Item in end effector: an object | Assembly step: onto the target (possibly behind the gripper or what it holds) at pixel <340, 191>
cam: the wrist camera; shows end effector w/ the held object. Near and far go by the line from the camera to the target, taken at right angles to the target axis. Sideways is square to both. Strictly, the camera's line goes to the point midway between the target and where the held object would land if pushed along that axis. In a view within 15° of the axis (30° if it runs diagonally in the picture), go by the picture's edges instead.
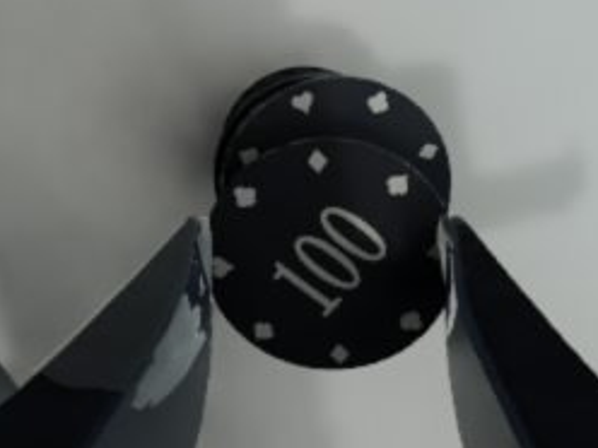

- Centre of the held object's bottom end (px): (329, 255)
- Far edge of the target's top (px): (396, 278)
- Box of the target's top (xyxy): [223, 77, 451, 296]
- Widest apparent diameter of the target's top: 231 px
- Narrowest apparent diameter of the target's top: 213 px
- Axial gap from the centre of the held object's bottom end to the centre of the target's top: 8.4 mm
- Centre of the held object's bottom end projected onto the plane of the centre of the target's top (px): (320, 238)
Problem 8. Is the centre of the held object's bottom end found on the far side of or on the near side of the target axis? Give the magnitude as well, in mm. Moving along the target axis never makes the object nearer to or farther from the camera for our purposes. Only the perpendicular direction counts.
5.4 mm to the far side
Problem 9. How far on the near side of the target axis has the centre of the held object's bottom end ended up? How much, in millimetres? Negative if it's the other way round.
-5.4
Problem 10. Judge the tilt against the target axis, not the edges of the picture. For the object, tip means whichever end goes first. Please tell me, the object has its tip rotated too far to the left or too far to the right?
Too far to the right.
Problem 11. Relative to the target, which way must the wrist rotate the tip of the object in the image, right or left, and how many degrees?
Left, 11 degrees
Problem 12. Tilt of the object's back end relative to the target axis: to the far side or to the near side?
Near side
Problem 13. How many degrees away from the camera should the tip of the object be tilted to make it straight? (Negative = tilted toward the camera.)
-8°
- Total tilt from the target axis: 14°
